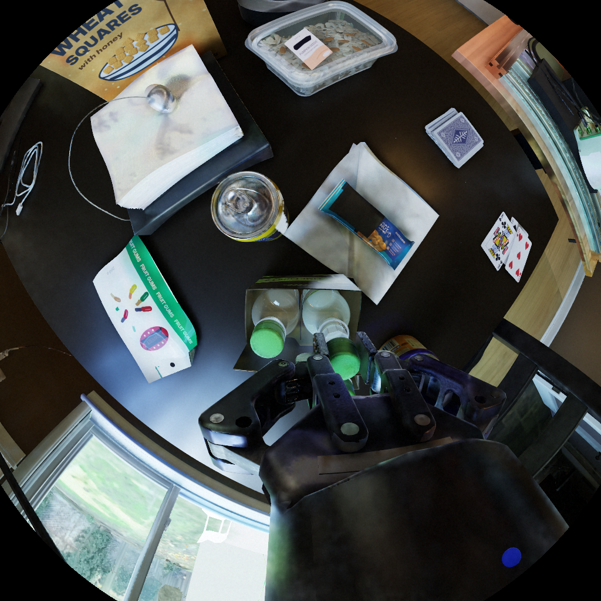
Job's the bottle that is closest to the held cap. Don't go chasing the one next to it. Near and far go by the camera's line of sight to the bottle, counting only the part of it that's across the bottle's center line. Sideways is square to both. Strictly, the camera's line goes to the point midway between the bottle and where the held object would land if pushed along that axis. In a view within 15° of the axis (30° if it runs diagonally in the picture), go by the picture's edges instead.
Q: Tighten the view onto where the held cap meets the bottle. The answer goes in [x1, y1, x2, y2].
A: [290, 310, 390, 410]
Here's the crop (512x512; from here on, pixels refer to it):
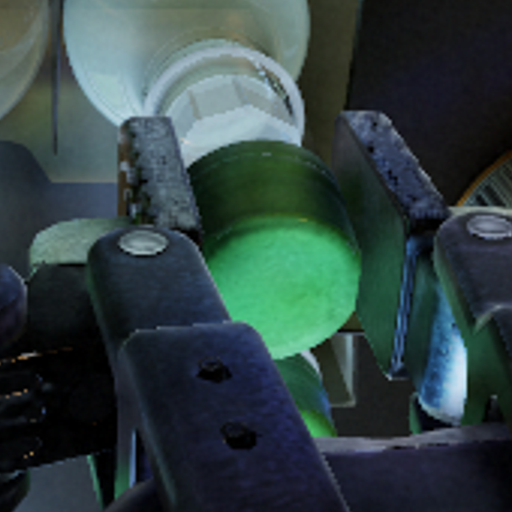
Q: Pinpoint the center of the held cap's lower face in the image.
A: (252, 216)
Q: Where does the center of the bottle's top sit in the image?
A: (239, 171)
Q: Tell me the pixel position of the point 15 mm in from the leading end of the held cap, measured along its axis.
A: (268, 281)
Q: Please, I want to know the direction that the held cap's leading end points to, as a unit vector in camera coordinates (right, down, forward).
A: [-0.01, -0.39, 0.92]
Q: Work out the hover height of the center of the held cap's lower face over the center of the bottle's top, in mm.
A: 8.6 mm
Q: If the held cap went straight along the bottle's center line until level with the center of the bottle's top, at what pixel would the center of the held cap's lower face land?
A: (243, 190)
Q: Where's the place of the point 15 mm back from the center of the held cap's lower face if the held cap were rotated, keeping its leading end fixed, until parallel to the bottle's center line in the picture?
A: (269, 267)
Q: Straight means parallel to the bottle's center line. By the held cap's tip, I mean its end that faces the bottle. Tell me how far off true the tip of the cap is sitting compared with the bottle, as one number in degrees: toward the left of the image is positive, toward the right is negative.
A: -3°
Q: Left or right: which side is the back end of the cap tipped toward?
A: Left
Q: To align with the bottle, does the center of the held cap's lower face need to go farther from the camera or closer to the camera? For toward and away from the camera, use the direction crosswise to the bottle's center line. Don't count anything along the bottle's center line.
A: Closer
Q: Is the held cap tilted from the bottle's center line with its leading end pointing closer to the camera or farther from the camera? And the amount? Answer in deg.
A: Closer, 8 degrees
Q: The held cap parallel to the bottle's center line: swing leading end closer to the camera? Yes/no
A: No
